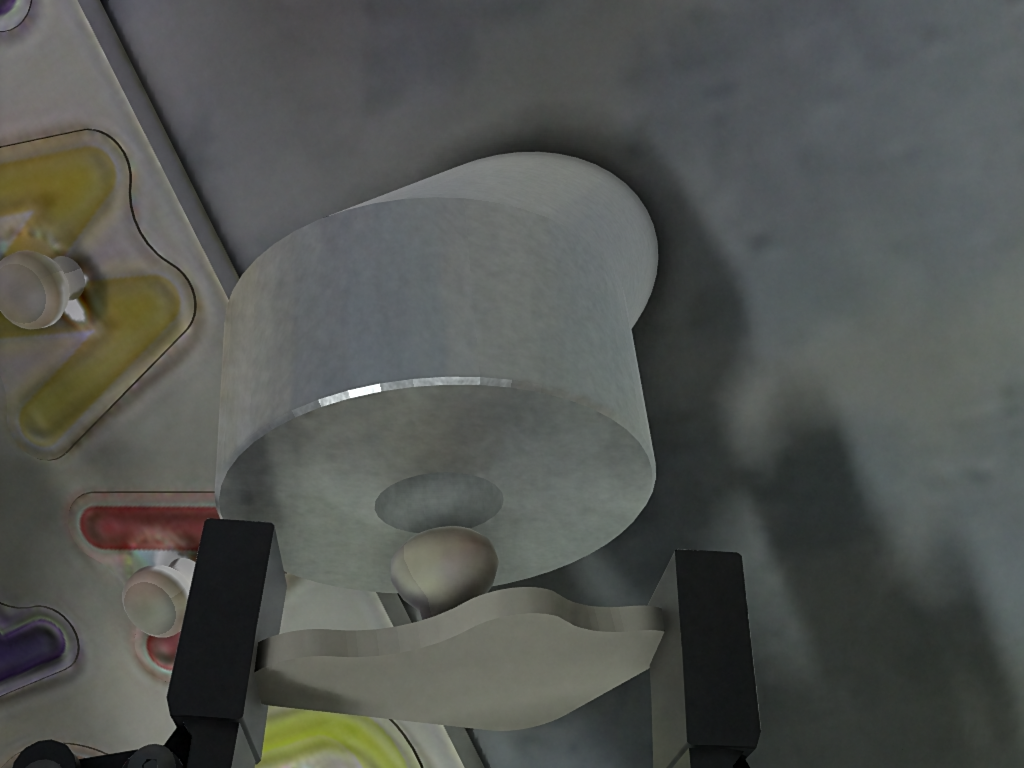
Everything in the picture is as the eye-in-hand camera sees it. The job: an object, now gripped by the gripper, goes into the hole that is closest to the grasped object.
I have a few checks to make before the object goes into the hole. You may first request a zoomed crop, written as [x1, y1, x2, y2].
[240, 408, 600, 768]
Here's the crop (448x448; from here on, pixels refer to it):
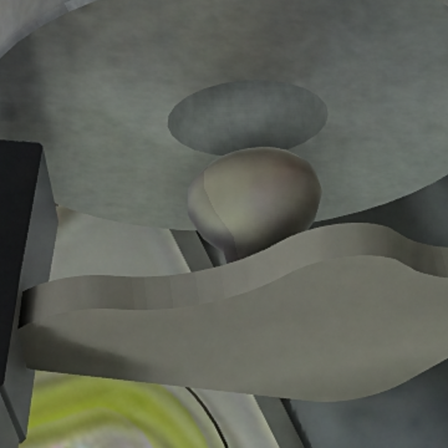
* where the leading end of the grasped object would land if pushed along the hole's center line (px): (246, 130)
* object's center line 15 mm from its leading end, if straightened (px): (258, 317)
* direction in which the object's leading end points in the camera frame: [-0.18, -0.80, 0.57]
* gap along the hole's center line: 3.6 mm
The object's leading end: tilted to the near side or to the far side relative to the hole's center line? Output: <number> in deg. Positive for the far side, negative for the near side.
+1
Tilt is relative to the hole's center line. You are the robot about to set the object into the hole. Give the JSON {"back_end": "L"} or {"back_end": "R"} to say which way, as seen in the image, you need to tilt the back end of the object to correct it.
{"back_end": "L"}
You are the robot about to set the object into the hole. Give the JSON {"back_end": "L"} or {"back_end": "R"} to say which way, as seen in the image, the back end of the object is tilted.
{"back_end": "R"}
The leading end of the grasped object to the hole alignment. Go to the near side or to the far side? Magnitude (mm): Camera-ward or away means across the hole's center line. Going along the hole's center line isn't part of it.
near side, 2.1 mm
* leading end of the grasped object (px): (248, 164)
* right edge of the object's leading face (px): (304, 155)
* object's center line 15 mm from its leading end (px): (273, 313)
